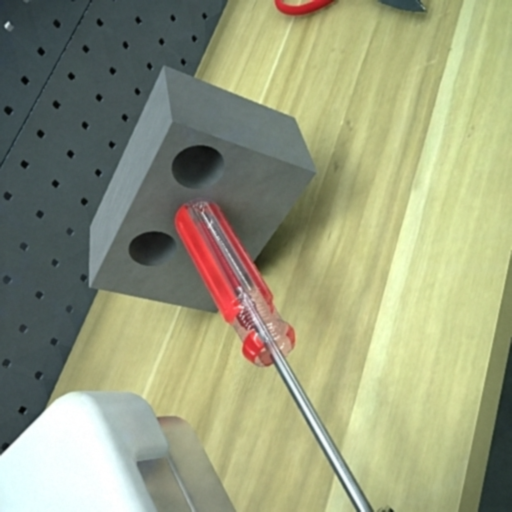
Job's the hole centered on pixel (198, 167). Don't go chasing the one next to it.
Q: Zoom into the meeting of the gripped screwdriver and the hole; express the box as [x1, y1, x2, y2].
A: [40, 90, 330, 380]
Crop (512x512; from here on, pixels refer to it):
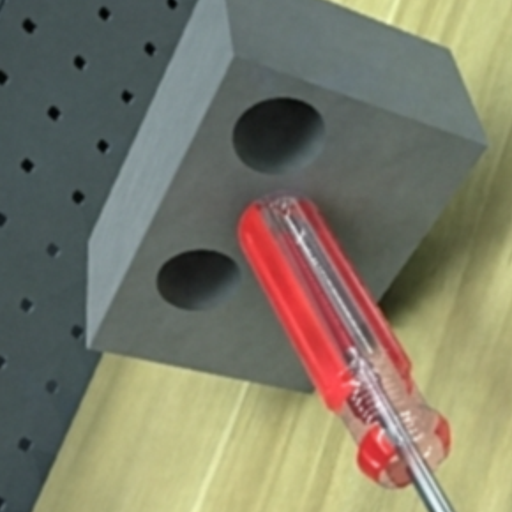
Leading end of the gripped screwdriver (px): (271, 214)
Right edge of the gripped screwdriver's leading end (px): (303, 202)
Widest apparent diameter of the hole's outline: 95 px
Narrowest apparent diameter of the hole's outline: 76 px
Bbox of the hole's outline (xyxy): [232, 97, 326, 174]
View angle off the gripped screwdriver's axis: 47°
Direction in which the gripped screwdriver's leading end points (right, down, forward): [-0.43, -0.69, 0.59]
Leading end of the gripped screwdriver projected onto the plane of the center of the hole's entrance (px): (271, 209)
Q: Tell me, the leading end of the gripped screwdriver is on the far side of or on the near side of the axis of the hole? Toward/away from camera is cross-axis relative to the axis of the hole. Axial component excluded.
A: Far side
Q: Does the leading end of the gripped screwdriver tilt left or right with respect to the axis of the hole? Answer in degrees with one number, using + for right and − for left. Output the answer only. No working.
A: -15
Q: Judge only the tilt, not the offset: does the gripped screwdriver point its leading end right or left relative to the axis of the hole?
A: Left
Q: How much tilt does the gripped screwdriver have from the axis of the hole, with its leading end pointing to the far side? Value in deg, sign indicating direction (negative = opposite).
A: -5
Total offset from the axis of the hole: 23.9 mm
